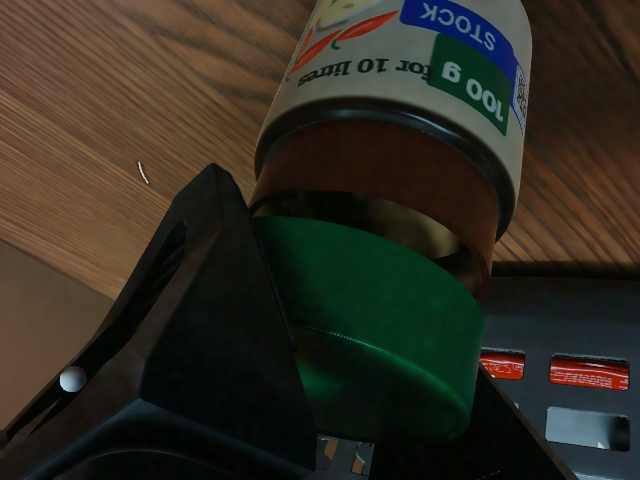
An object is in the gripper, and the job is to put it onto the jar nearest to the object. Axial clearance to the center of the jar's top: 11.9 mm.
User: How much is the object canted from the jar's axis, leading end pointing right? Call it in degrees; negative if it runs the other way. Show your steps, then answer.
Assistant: Leading end at [330, 304]
20 mm back along its center line: [307, 388]
If it were straight, that would be at [307, 388]
The difference has a component of 0.7 px right
At about 4.81 px/mm, that's 0.7 / 4.81 = 0.1 mm
Its back end leans asin(0.1 / 20) = 0° that way
So: 0
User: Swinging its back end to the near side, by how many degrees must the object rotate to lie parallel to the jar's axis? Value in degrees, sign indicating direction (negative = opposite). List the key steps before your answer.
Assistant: Leading end at [330, 304]
20 mm back along its center line: [307, 388]
If it were straight, that would be at [307, 388]
The difference has a component of 0.1 px to the far side
At about 1.48 px/mm, that's 0.1 / 1.48 = 0.1 mm
Its back end leans asin(0.1 / 20) = 0° that way
So: 0
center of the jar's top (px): [360, 265]
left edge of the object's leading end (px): [188, 266]
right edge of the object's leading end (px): [476, 344]
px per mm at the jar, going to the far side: 2.1
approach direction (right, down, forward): [0.25, -0.82, 0.51]
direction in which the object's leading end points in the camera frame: [0.25, -0.82, 0.51]
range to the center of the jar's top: 14.3 cm
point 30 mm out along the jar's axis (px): [328, 385]
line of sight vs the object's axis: 65°
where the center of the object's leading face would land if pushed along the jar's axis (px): [343, 260]
